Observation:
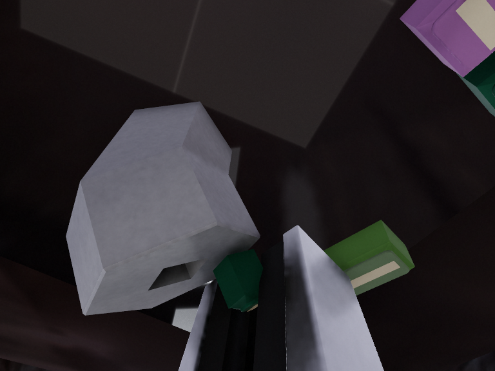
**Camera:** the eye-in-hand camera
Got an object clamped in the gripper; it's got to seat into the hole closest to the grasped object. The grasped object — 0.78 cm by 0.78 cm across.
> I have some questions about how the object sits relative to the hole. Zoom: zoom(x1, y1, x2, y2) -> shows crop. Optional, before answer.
zoom(60, 131, 300, 371)
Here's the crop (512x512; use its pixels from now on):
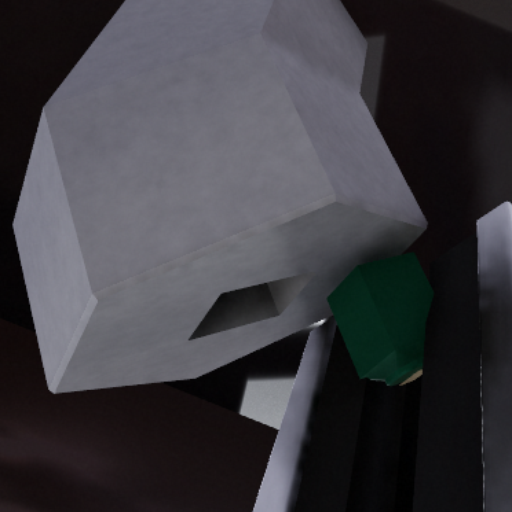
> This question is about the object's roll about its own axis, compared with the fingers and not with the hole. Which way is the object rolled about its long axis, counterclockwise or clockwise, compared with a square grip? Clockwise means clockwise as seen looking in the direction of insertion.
counterclockwise
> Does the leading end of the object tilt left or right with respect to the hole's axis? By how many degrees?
0.5° right
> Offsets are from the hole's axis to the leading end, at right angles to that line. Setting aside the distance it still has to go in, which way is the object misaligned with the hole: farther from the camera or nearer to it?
Farther
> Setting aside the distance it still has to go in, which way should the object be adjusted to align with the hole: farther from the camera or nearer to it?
Nearer
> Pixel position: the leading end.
(370, 275)
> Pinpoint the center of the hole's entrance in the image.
(253, 305)
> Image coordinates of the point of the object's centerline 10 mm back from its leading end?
(408, 359)
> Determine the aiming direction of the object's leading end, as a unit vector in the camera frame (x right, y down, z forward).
[-0.42, -0.79, 0.44]
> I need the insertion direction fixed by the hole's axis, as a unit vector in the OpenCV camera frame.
[-0.43, -0.79, 0.44]
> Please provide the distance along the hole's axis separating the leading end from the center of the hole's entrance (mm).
1.2
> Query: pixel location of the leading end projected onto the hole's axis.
(257, 315)
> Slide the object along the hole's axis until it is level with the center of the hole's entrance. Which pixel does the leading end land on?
(365, 265)
